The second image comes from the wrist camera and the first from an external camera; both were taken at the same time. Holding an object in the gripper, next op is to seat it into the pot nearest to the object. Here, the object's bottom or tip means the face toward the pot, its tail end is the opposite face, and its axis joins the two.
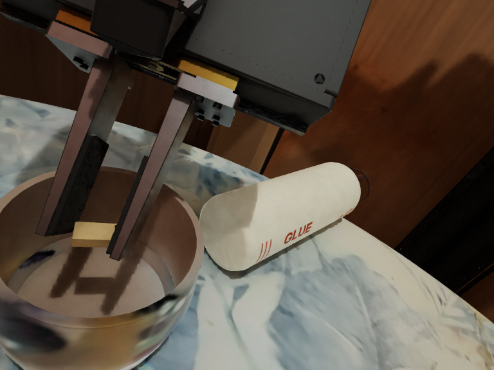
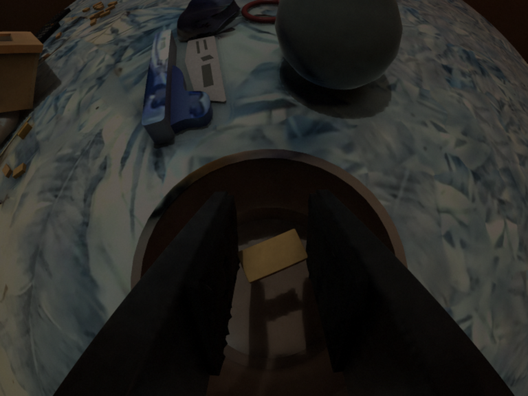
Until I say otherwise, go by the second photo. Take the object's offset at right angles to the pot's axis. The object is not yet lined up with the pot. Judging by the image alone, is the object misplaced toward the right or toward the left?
Toward the right
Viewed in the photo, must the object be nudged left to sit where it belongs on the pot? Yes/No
Yes
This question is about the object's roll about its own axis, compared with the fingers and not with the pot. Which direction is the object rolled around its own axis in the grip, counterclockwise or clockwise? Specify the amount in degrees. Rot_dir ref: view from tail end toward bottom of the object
Counterclockwise, 22.3 degrees
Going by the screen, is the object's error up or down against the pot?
The error is up on the screen.
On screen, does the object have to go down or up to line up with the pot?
Down
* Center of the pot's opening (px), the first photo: (106, 230)
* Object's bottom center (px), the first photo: (96, 238)
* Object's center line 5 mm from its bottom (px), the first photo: (97, 231)
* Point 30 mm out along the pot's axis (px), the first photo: (113, 184)
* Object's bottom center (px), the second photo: (272, 258)
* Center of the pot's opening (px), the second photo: (269, 280)
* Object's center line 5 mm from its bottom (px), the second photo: (272, 255)
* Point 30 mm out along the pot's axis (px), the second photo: (267, 271)
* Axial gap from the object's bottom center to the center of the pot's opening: 0.7 mm
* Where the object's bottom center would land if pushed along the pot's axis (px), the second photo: (272, 258)
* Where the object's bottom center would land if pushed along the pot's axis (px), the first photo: (96, 239)
